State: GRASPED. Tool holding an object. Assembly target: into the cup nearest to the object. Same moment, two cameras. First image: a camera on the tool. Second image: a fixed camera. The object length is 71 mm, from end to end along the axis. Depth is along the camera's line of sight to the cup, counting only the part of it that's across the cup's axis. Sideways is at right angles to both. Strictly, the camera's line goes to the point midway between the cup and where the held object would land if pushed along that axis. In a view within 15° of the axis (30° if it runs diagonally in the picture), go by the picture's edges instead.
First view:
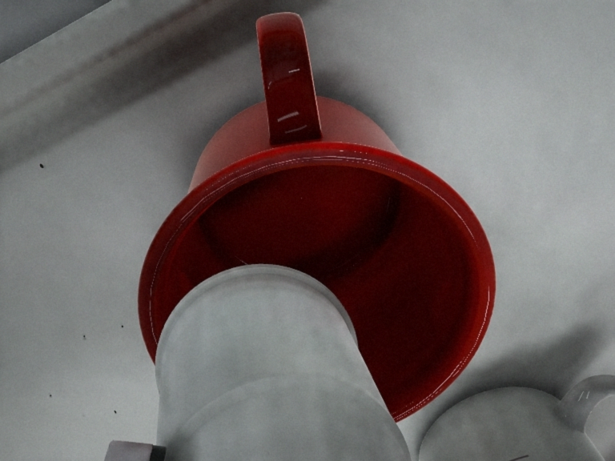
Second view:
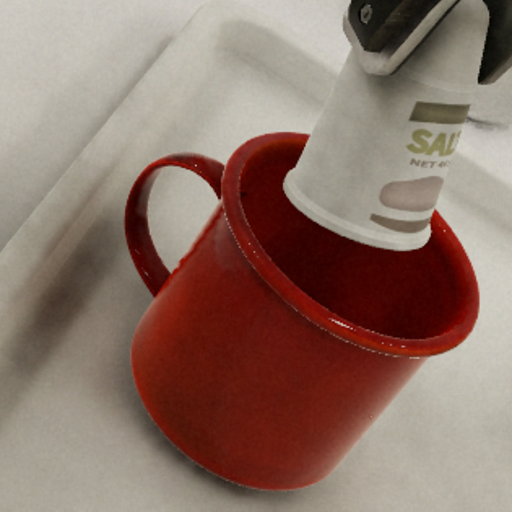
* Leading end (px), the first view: [259, 360]
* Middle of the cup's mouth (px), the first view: [321, 318]
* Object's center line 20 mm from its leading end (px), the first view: [267, 403]
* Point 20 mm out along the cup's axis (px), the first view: [331, 371]
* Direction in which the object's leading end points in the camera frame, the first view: [-0.17, -0.17, 0.97]
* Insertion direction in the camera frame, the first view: [-0.08, -0.43, 0.90]
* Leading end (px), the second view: [355, 211]
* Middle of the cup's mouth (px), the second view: [359, 235]
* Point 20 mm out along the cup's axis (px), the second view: [393, 189]
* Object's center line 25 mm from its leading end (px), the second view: [386, 135]
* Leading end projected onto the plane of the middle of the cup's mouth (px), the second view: [329, 246]
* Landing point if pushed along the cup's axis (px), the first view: [259, 321]
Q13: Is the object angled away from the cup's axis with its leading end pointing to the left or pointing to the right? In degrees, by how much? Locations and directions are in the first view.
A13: 6° left
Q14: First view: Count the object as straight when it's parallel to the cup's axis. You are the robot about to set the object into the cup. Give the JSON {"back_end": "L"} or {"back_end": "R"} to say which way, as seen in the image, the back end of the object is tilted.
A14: {"back_end": "R"}
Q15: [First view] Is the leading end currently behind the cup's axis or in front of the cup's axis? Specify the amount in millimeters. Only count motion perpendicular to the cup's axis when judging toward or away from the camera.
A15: 1.1 mm in front
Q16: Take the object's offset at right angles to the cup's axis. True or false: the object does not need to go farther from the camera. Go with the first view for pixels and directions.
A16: False
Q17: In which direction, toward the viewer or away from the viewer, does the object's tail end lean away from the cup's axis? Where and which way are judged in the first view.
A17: Toward
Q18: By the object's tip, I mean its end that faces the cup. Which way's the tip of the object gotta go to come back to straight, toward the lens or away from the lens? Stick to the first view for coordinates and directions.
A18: Toward
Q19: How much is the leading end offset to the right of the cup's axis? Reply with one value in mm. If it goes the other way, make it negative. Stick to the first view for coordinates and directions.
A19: -15.9
